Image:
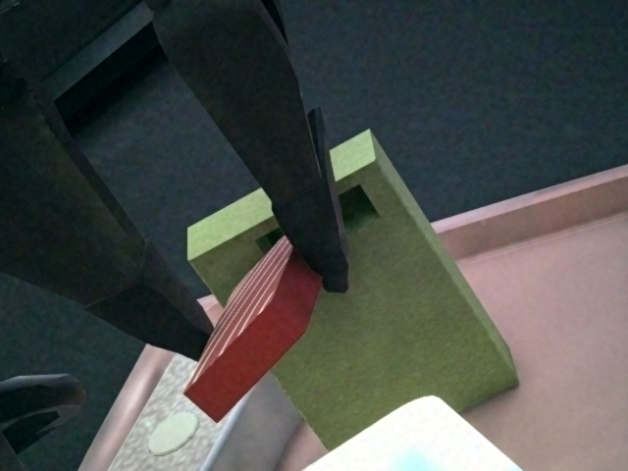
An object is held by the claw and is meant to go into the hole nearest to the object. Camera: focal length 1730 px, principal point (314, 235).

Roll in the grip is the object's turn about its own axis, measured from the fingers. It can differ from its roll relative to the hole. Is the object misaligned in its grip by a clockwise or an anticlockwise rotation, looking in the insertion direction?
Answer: Anticlockwise

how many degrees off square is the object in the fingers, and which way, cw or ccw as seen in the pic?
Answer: 17° ccw

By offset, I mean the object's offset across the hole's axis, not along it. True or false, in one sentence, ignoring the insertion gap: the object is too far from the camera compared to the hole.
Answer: True, it is too far from the camera.

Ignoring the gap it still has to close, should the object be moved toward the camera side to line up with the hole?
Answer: Yes

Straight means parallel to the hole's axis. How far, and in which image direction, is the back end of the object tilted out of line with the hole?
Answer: 8° to the left

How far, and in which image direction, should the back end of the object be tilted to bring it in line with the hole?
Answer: 8° to the right

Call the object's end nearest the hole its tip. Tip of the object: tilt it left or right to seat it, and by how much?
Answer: Left by 8°

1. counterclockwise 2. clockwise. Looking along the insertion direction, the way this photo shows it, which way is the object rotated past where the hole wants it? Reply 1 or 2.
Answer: 1

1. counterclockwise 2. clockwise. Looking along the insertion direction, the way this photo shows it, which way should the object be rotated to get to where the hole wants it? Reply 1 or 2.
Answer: 2

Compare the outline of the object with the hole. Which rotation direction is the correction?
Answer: Clockwise

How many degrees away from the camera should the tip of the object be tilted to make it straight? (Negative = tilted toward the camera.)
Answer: -16°

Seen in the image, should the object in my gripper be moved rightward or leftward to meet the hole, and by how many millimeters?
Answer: Rightward, 8.5 mm
